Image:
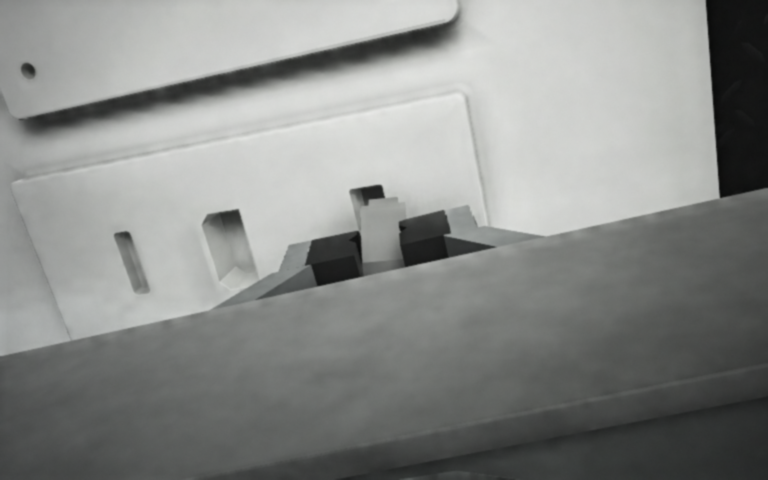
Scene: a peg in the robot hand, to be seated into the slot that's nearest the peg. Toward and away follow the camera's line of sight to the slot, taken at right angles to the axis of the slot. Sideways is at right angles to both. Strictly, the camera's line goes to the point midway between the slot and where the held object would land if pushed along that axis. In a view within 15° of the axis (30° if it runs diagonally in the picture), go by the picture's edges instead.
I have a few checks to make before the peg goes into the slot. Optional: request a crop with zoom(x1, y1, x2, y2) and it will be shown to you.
zoom(310, 150, 480, 320)
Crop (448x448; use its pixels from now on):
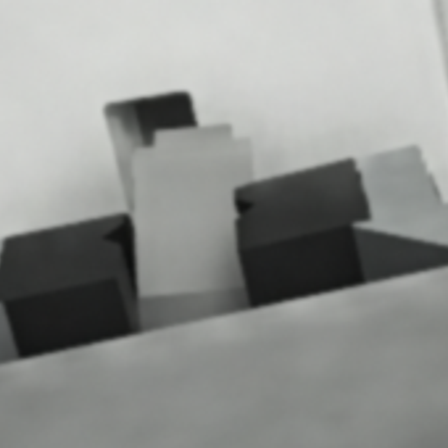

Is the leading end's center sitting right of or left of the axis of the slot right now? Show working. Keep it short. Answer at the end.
Leading end at x=203, y=228, slot at x=171, y=210
Gap along the axis ≈ 3.3 mm
Pushed straight in, it lands at x=210, y=215
Its miss has a component of 36.1 px right
Scale that way ≈ 11.43 px/mm
Offset = 36.1 / 11.43 = 3.2 mm
=> right

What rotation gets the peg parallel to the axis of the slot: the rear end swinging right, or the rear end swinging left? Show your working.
Leading end at x=203, y=228
10 mm back along its center line: x=204, y=271
If it were straight, that would be at x=180, y=269
The difference has a component of 21.6 px right
At about 12.44 px/mm, that's 21.6 / 12.44 = 1.7 mm
Its rear end leans asin(1.7 / 10) = 10° that way, so its leading end points left
=> left

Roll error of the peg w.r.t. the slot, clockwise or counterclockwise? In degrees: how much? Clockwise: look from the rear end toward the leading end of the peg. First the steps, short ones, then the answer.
Across its leading end, its midline runs from x=165, y=231 to x=241, y=224
Matched to the slot, that would run from x=166, y=235 to x=240, y=220
So it's rolled about 7° clockwise
=> 7° clockwise

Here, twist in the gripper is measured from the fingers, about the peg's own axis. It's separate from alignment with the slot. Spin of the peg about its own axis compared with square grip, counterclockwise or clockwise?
clockwise

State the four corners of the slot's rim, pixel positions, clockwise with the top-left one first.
x=101, y=105, x=189, y=90, x=239, y=312, x=154, y=324

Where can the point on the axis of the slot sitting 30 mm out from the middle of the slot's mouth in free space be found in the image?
x=87, y=346

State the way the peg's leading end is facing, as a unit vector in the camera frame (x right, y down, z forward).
[0.00, -0.35, 0.94]

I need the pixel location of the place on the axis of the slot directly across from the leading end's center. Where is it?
x=163, y=223

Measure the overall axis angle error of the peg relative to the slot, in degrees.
11

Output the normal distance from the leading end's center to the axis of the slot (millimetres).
3.5
